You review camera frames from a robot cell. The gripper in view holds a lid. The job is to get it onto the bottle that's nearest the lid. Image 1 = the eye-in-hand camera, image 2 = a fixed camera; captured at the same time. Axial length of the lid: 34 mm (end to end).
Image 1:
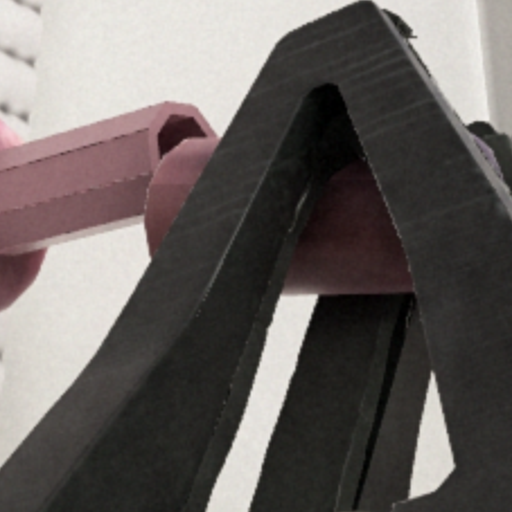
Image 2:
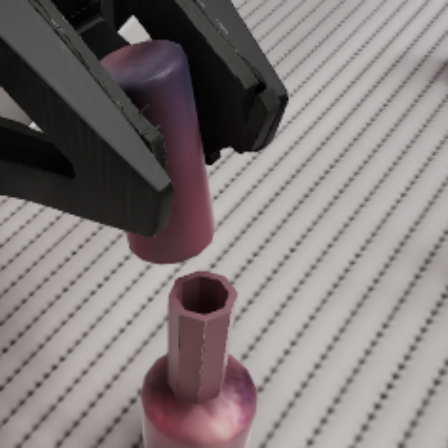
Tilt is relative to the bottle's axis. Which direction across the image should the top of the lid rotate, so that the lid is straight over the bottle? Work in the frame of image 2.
Right
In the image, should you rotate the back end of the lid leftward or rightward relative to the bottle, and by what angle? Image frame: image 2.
Rightward, 9°
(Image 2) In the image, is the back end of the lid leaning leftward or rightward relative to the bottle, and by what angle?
Leftward, 9°
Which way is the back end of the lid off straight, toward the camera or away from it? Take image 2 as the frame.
Away from the camera, by 2°.
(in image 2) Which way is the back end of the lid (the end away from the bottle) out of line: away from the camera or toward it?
Away from the camera
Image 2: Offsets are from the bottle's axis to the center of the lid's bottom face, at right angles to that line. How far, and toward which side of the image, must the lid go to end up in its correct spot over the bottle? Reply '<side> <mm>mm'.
right 6.1mm
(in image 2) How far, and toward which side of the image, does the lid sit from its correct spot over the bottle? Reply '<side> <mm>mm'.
left 6.1mm
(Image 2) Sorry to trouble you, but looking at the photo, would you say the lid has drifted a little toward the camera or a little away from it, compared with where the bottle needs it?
away
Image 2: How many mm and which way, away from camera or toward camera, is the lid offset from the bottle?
9.0 mm away from the camera.
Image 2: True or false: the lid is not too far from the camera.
False
